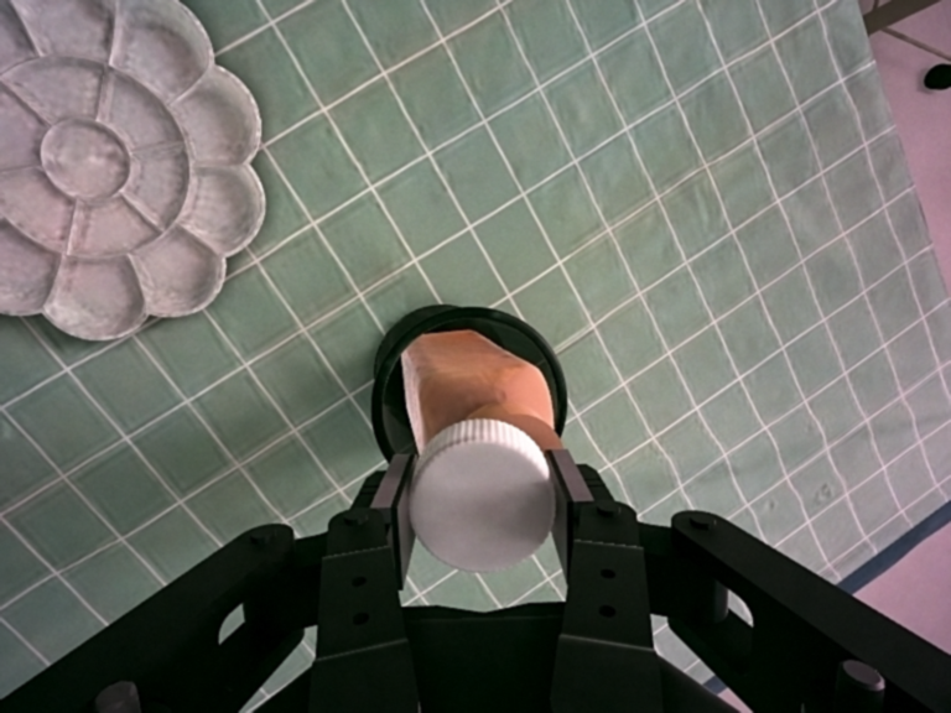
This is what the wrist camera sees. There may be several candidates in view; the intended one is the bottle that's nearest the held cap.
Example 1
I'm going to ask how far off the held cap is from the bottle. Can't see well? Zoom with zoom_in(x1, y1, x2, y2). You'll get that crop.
zoom_in(340, 230, 690, 580)
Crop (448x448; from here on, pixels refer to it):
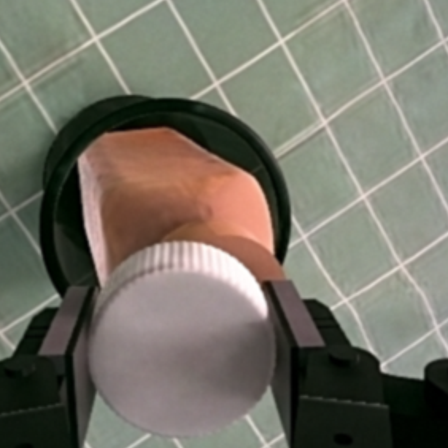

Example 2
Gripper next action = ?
Swing the held cap's rear end 11.9 degrees right and 2.1 degrees up in the image, pivoting on its leading end. Shift the held cap 11.8 mm right and 1.8 mm up in the image. Then slide it straight on.
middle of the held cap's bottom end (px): (181, 323)
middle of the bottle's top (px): (222, 302)
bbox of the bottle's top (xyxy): [153, 235, 287, 367]
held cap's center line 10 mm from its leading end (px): (181, 343)
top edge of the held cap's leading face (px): (181, 240)
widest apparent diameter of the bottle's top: 141 px
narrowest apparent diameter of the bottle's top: 127 px
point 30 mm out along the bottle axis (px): (263, 357)
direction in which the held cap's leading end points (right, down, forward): [0.00, -0.20, 0.98]
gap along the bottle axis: 6.0 mm
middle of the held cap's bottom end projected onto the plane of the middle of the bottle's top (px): (175, 313)
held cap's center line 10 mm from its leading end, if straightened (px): (190, 341)
